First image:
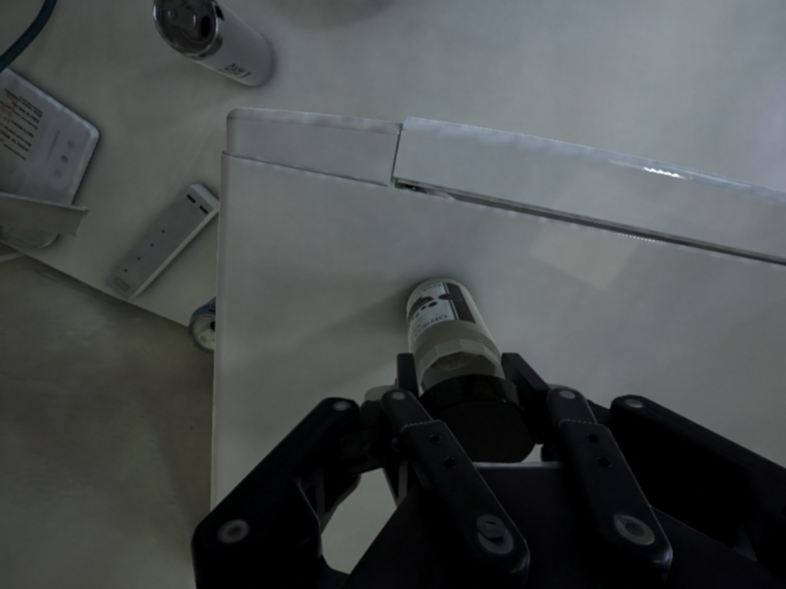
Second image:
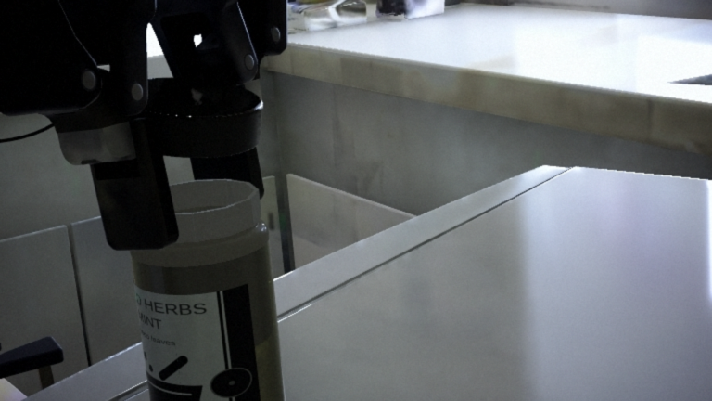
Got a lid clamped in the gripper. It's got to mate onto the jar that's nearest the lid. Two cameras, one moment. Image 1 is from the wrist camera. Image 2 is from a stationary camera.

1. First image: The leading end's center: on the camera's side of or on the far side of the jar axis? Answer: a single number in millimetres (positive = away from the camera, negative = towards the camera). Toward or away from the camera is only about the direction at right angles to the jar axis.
-0.4
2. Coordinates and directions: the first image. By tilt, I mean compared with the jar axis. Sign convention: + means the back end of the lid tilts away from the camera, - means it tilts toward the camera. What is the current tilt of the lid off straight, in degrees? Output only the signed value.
+10
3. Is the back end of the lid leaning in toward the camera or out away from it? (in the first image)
away
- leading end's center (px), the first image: (469, 416)
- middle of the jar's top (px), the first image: (461, 387)
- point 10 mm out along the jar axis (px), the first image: (465, 402)
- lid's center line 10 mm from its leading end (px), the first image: (474, 439)
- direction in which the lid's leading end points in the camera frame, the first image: [-0.01, -0.52, 0.85]
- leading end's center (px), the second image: (185, 134)
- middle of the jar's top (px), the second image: (194, 196)
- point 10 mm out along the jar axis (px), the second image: (190, 164)
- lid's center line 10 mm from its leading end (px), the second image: (187, 101)
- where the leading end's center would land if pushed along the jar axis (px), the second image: (193, 196)
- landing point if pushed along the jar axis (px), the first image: (460, 387)
